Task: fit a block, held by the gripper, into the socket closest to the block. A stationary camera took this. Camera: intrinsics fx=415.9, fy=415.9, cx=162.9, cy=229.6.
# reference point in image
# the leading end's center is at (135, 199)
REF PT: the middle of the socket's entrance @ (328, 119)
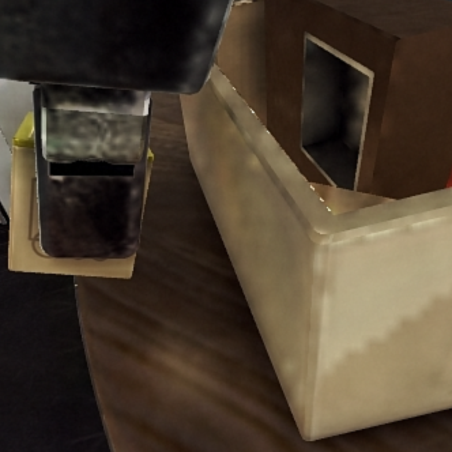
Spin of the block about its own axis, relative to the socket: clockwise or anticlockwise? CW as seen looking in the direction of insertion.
Anticlockwise
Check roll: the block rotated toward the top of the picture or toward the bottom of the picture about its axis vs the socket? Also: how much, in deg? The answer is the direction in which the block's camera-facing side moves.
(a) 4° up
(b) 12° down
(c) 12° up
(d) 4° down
c
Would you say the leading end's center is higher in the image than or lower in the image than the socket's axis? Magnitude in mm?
8 mm lower
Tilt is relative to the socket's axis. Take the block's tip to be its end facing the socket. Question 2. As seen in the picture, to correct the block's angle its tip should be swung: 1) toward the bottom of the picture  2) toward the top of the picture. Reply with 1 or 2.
2
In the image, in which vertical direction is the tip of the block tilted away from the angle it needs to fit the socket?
Down
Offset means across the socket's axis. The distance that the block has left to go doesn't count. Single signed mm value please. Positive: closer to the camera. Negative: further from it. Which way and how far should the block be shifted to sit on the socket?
-6
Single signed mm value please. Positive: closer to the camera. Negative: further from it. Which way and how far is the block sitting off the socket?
6
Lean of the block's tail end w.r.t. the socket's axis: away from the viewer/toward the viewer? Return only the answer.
Toward
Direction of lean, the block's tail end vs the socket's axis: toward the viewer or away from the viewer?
Toward
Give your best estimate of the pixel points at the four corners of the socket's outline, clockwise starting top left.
(306, 37), (369, 77), (351, 203), (301, 146)
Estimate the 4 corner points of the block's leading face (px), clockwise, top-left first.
(138, 126), (154, 156), (131, 281), (121, 228)
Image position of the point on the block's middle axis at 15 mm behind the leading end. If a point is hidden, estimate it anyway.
(75, 192)
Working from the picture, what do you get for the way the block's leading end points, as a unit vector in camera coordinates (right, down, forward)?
[0.97, 0.09, 0.24]
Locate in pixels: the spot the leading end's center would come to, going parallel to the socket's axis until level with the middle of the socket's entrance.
(345, 147)
